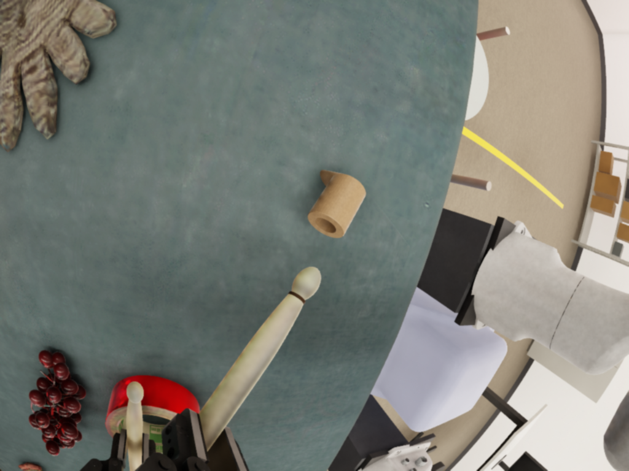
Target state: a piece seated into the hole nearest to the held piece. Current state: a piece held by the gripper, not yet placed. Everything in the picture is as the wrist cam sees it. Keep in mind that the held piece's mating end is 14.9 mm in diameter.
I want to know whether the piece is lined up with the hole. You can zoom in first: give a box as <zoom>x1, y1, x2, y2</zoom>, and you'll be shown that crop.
<zoom>250, 200, 400, 350</zoom>
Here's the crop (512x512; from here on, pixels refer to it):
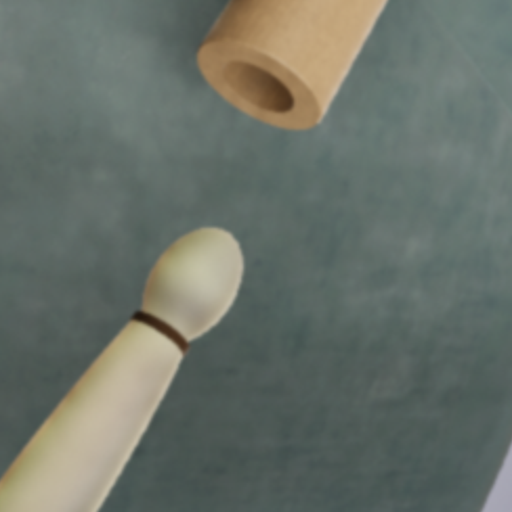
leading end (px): [226, 233]
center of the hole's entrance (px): [257, 87]
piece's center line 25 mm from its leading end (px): [151, 346]
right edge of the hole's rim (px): [292, 107]
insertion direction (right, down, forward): [0.48, -0.78, 0.39]
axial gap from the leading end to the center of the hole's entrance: 0.0335 m
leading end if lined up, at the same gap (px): [175, 222]
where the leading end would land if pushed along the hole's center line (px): [309, 90]
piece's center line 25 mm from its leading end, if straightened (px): [157, 352]
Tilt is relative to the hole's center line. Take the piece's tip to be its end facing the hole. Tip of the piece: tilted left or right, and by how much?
Right by 3°
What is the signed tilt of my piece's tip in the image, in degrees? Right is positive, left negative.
3°
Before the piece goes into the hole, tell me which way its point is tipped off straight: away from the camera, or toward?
Away
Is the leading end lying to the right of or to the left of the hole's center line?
right
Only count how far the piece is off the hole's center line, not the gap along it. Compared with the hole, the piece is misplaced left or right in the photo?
Right
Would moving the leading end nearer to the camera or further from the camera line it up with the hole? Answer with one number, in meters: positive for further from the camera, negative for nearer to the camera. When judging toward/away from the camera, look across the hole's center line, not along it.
+0.0102
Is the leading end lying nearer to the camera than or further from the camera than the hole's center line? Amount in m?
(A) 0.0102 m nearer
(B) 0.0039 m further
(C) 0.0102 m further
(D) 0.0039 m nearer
A
